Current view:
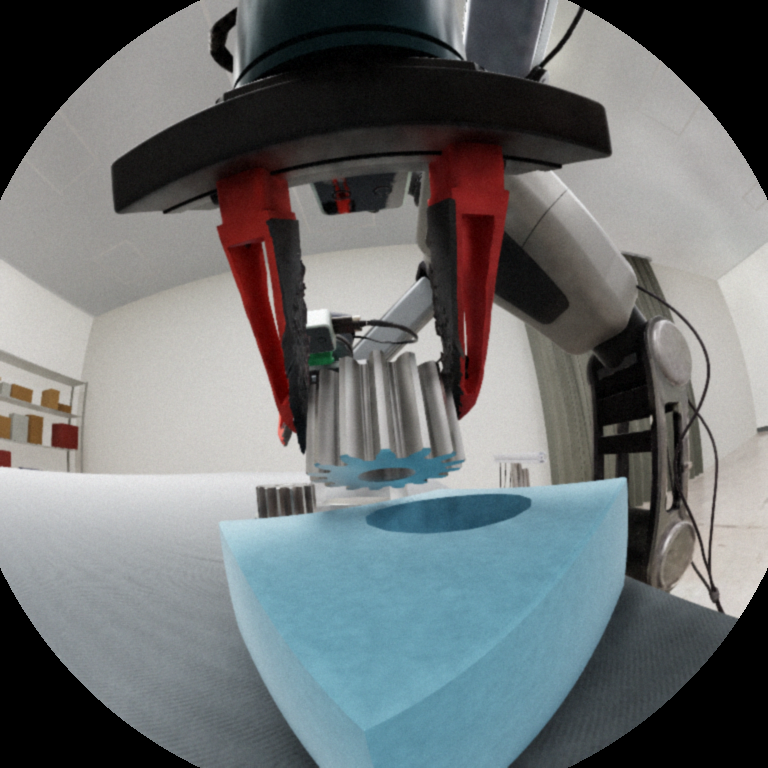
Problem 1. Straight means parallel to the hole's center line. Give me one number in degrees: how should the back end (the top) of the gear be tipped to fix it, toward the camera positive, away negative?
+17°
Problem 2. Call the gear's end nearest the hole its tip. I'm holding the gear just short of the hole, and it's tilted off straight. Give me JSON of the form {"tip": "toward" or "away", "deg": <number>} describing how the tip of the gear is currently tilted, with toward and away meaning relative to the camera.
{"tip": "toward", "deg": 17}
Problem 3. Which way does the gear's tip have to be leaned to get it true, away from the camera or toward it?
Away
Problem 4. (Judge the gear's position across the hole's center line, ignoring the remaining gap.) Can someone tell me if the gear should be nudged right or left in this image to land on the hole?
It should be nudged right.
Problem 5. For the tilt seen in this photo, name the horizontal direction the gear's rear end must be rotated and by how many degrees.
Right, 2°
